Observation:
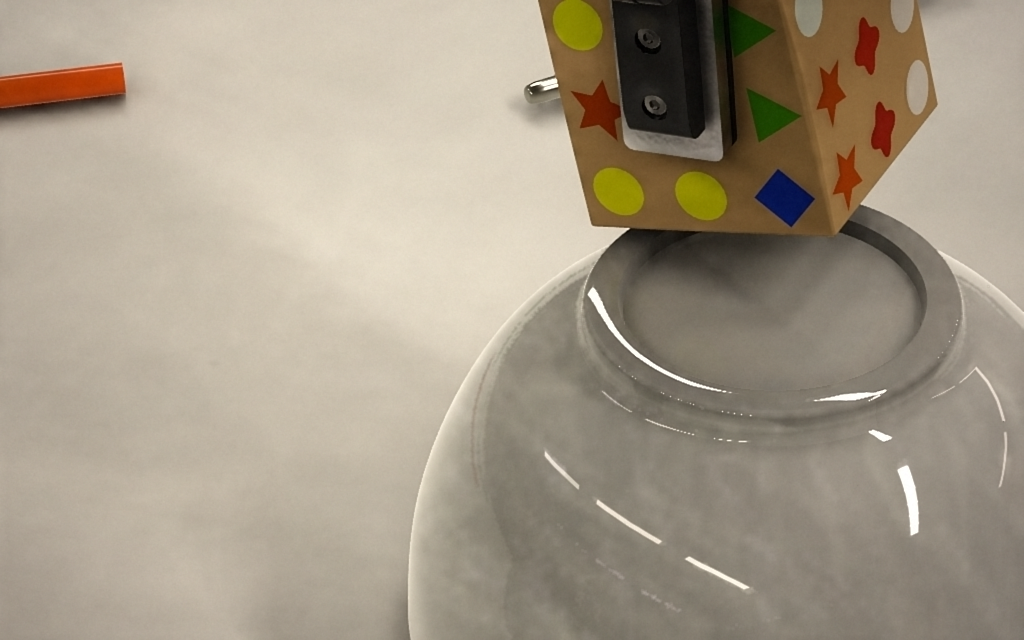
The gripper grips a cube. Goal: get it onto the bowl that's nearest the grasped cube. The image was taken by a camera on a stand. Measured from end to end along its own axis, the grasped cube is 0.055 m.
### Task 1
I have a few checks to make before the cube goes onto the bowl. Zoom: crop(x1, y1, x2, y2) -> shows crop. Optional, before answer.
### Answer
crop(454, 0, 1024, 570)
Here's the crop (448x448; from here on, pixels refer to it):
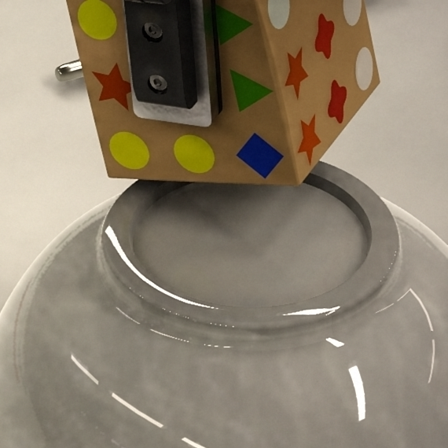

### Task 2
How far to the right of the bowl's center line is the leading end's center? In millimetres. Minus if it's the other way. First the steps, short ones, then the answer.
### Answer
Leading end at (246, 132), bowl at (249, 242)
Gap along the axis ≈ 10.4 mm
Pushed straight on, it lands at (246, 166)
Its miss has a component of 4.6 px left
Scale that way ≈ 3.98 px/mm
Offset = 4.6 / 3.98 = 1.2 mm
Answer: -1.2

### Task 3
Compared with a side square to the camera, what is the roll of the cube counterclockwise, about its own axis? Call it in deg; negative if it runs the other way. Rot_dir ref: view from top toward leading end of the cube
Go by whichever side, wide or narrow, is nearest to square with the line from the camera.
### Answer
-30

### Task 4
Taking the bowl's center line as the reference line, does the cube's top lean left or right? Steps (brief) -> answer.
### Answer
Leading end at (246, 132)
30 mm back along its center line: (222, 28)
If it were straight, that would be at (248, 33)
The difference has a component of 26.6 px left
At about 4.02 px/mm, that's 26.6 / 4.02 = 6.6 mm
Its top leans asin(6.6 / 30) = 13° that way, so its leading end points right
Answer: left

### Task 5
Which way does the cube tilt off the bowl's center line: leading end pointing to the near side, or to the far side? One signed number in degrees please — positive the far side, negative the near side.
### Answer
-7

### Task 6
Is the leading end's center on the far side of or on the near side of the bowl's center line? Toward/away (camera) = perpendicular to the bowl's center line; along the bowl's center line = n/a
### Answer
far side

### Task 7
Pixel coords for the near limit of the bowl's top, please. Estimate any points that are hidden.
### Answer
(248, 316)

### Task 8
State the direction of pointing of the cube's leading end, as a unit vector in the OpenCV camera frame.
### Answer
[0.24, 0.85, 0.47]

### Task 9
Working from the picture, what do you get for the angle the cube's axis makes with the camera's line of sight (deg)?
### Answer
63
